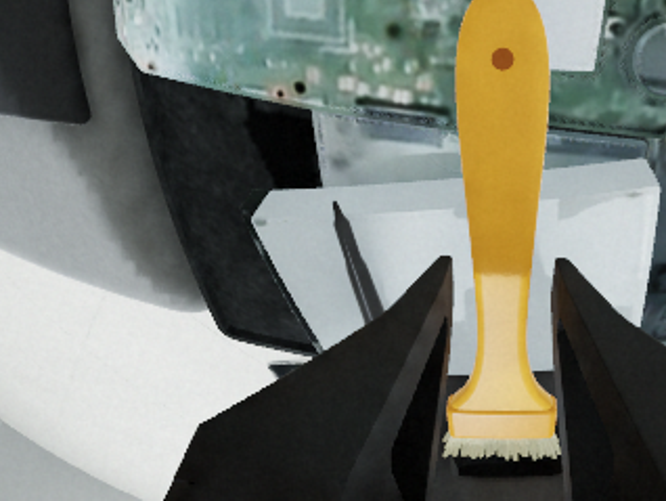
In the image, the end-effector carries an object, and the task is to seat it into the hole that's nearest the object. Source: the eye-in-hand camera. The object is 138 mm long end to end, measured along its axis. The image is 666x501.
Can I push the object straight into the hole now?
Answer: Not yet. Tilt the object's tail end 8 degrees left and 11 degrees closer to the camera, pivoting on its leading end. Move the object 1.9 mm right and 2.0 mm closer to the camera. Then slide it straight in.

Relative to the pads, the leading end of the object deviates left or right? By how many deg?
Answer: Right, 1 degree
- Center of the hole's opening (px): x=510, y=462
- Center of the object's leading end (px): x=501, y=451
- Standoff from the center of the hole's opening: 6.6 mm
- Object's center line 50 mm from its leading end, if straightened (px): x=481, y=375
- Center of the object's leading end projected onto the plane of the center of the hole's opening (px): x=503, y=458
